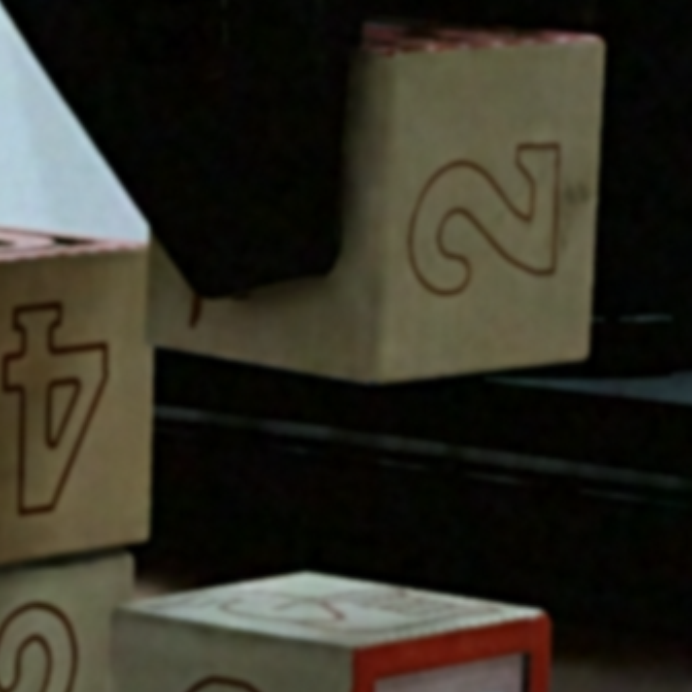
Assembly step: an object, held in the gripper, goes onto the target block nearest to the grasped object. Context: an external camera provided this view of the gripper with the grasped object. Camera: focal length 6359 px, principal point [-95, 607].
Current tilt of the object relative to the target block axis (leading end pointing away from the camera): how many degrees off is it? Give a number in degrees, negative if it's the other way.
0.8
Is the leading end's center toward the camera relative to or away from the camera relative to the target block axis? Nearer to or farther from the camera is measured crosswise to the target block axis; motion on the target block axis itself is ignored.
Toward
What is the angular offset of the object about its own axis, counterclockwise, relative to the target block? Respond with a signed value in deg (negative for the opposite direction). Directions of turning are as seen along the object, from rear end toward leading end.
-3.3
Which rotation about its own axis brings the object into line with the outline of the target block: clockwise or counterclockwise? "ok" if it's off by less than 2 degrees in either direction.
Counterclockwise
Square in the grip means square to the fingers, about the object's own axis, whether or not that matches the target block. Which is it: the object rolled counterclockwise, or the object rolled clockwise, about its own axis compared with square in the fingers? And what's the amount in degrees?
Clockwise, 5.4 degrees
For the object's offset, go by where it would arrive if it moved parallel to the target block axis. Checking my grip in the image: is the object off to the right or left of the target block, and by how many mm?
Right, 2.6 mm
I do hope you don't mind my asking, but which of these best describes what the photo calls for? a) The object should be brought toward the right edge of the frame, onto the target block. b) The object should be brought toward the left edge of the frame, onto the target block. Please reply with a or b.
b
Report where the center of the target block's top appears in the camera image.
[330, 606]
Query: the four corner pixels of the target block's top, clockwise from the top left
[104, 603], [308, 569], [556, 609], [354, 646]
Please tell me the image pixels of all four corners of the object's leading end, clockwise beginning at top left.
[135, 344], [358, 321], [595, 361], [373, 387]
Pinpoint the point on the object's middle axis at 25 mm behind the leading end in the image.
[377, 83]
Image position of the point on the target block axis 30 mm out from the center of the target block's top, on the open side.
[339, 287]
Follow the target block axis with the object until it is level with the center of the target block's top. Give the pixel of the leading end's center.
[358, 610]
